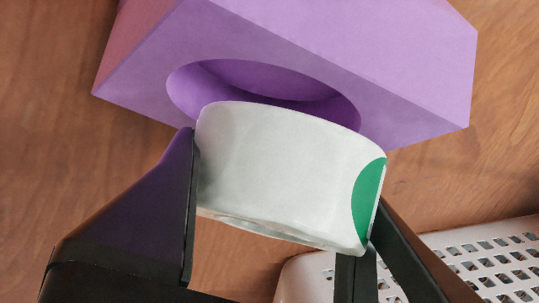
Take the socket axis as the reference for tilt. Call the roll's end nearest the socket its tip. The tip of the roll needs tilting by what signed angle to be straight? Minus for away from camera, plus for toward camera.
-9°
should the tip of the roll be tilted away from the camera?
yes
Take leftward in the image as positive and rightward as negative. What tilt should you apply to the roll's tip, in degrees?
3°
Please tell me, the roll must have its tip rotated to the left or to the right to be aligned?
To the left.
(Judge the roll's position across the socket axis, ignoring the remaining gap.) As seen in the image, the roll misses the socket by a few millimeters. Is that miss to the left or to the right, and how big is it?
To the right, 9.9 mm
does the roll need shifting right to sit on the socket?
no
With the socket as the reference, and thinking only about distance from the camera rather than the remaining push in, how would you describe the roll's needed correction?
Closer to the camera
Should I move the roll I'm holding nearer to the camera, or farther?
I should move it nearer.
